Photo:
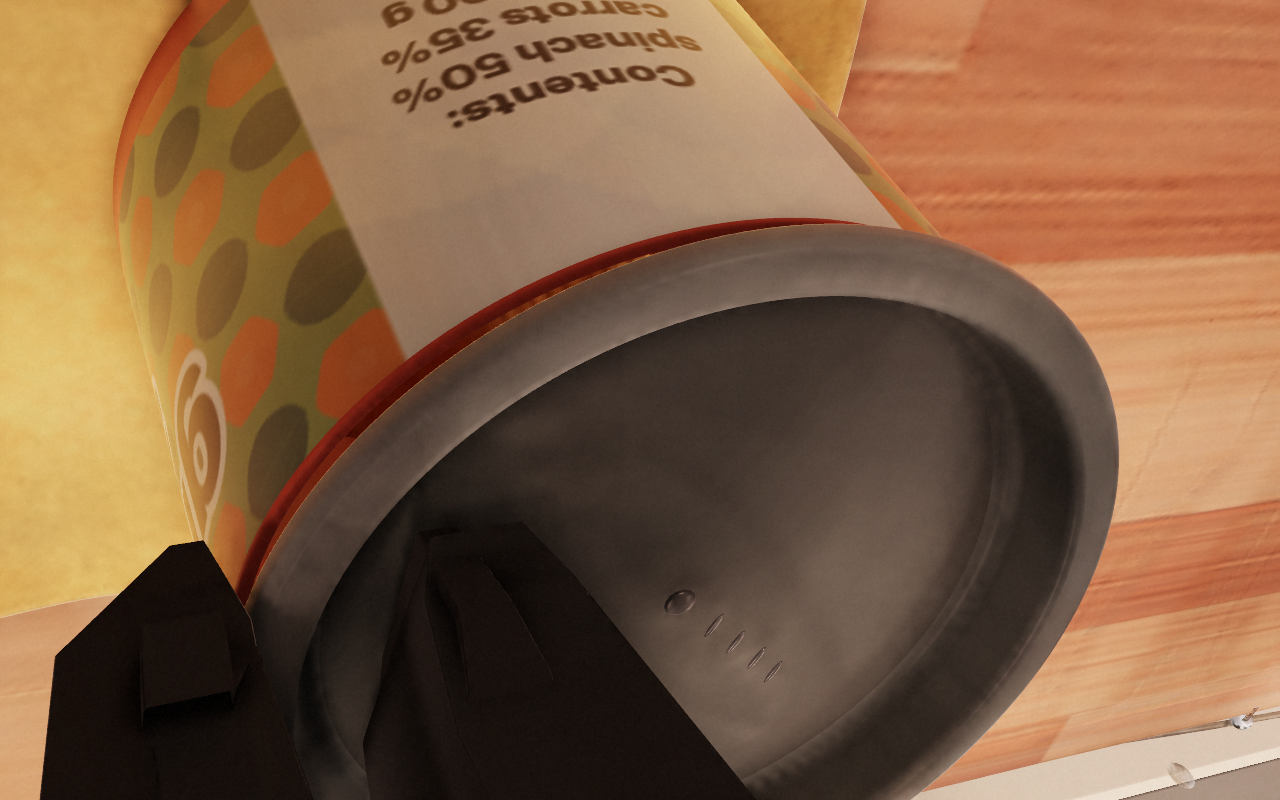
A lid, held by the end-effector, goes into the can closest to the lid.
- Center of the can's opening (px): [657, 569]
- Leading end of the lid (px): [676, 586]
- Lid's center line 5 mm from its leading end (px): [703, 633]
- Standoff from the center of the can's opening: 3.2 mm
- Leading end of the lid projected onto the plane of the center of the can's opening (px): [659, 554]
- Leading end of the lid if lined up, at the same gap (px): [673, 600]

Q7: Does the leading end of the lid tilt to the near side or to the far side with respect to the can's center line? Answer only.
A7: Far side

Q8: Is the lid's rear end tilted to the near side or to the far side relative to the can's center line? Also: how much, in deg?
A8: 6 degrees to the near side

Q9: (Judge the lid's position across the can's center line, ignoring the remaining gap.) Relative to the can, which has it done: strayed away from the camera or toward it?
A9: toward

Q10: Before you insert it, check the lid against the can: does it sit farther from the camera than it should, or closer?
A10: Closer
